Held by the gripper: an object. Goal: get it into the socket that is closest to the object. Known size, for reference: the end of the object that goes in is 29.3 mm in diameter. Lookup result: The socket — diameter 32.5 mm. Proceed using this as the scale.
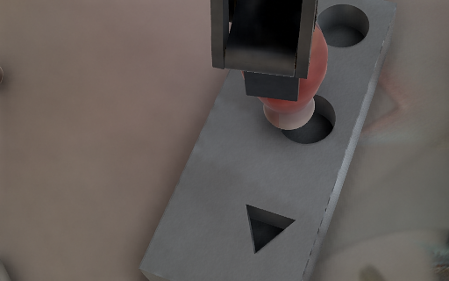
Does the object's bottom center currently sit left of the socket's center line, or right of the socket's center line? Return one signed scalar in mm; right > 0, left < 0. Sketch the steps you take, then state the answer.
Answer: Bottom at (289, 109), socket at (306, 118)
Gap along the axis ≈ 10.5 mm
Pushed straight in, it lands at (290, 118)
Its miss has a component of 16.3 px left
Scale that way ≈ 1.8 px/mm
Offset = 16.3 / 1.8 = 9.1 mm
So: -9.1
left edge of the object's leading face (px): (264, 111)
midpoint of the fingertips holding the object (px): (280, 46)
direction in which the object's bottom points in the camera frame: [0.15, 0.47, 0.87]
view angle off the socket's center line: 30 degrees
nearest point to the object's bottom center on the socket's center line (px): (306, 108)
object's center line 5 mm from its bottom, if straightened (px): (288, 104)
